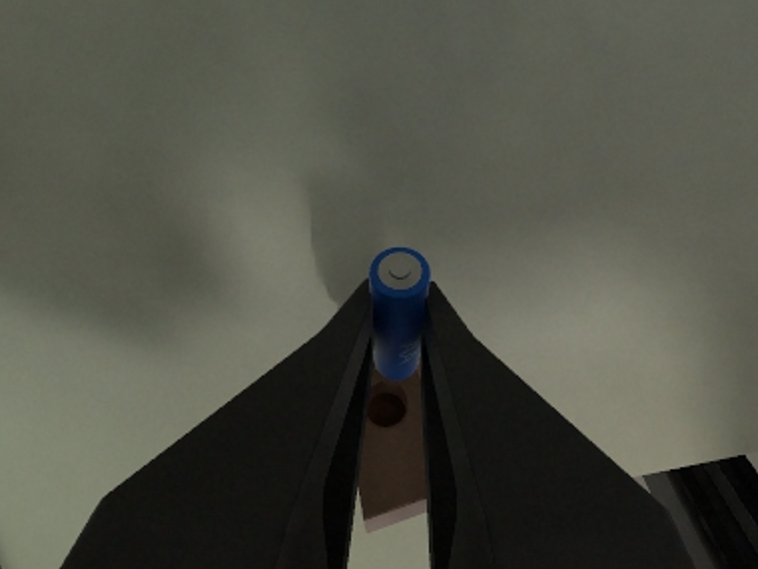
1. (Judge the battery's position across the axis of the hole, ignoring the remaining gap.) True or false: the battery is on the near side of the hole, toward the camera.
False

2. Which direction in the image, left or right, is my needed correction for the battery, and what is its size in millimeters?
Left, 3.0 mm
